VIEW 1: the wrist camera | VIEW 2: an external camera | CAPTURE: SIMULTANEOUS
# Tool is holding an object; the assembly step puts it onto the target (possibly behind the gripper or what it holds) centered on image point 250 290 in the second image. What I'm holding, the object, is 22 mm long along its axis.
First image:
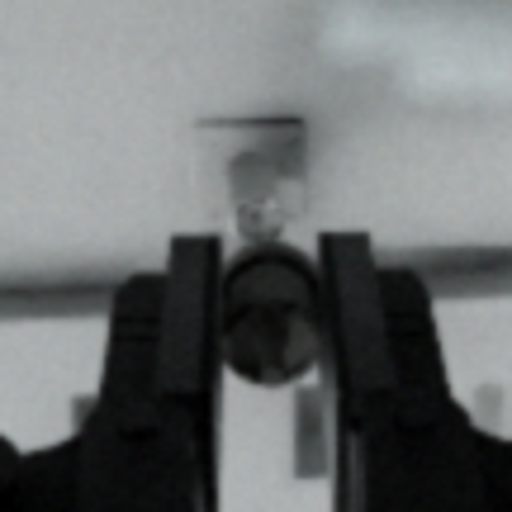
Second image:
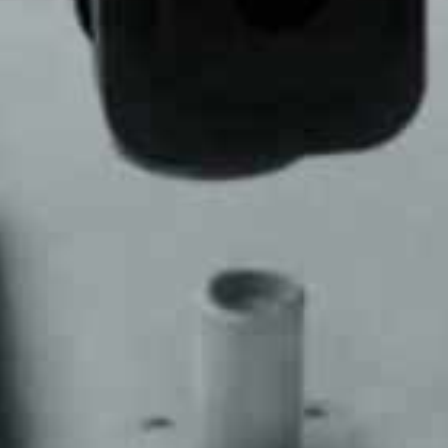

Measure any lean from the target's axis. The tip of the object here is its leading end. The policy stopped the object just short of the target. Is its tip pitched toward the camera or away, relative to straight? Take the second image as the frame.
Its tip is pitched toward the camera.
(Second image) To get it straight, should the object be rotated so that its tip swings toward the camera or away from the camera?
Away from the camera
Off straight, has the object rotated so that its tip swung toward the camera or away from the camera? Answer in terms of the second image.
Toward the camera
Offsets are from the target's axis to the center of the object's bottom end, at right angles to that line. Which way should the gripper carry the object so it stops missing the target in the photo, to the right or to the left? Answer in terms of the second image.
It should carry it to the right.
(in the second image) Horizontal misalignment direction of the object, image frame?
left
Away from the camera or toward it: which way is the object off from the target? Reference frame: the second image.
toward
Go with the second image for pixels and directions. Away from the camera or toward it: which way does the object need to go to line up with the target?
away
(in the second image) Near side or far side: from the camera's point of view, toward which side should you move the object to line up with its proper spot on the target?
Far side
